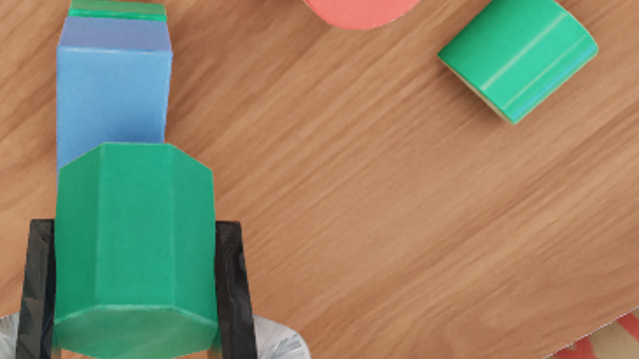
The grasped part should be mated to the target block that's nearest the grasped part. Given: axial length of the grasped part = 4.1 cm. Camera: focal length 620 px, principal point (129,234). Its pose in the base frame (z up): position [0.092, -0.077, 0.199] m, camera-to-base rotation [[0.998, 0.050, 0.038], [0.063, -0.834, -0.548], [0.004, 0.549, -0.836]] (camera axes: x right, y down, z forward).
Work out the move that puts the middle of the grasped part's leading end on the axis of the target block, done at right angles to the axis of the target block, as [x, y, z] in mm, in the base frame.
[-6.9, -0.1, 0.0]

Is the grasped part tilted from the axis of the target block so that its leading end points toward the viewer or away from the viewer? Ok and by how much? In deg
toward, 29°

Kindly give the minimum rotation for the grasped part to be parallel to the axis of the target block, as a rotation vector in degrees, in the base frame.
[-29, -1, 0]

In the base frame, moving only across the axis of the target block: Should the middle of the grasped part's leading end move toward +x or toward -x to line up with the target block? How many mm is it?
-x, 6.9 mm

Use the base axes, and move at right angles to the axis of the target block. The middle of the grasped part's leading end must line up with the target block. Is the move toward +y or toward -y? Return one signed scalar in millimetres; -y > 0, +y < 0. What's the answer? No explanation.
0.1

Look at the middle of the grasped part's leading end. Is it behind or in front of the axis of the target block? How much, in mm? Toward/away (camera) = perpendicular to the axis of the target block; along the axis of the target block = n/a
behind, 0.2 mm
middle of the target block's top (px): (109,156)
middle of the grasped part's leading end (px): (135,185)
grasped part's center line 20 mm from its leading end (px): (135,255)
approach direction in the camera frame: [0.00, -0.55, 0.84]
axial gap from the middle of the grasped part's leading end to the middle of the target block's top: 15.4 mm
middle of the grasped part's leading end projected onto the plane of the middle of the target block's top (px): (134,158)
